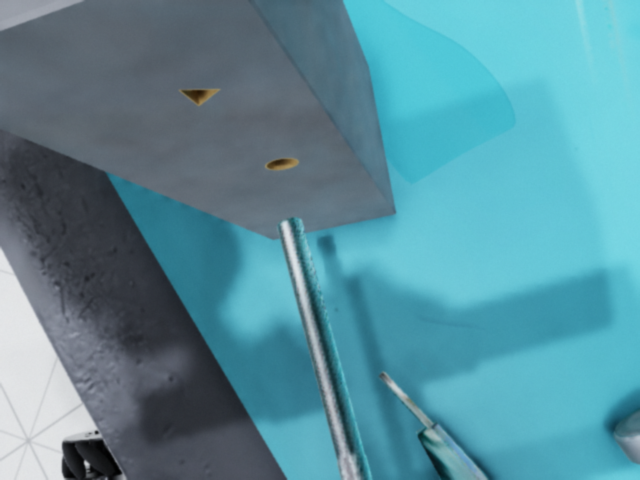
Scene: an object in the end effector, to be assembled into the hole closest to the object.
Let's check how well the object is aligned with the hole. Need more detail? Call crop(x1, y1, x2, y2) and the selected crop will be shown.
crop(160, 100, 420, 360)
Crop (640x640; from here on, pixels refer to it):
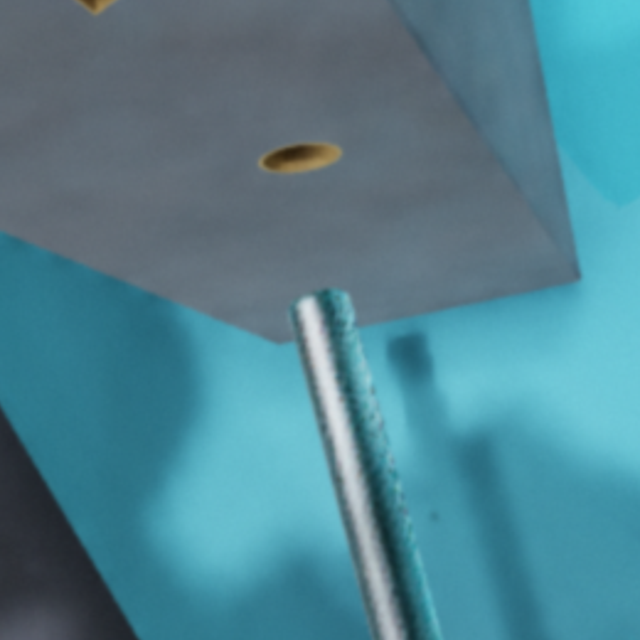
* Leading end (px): (316, 297)
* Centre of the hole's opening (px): (300, 158)
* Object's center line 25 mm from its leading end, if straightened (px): (361, 603)
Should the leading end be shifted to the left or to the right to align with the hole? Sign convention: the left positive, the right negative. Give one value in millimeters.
-0.3
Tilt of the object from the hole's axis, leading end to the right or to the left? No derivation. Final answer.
Left
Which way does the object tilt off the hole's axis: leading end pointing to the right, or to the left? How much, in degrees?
Left, 6.2°
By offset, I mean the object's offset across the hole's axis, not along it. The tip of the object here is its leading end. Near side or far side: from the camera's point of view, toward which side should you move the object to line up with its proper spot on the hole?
Near side
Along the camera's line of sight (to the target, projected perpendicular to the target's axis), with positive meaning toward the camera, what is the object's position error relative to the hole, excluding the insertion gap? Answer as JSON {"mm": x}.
{"mm": -3.4}
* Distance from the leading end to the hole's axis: 3.4 mm
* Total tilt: 6.3°
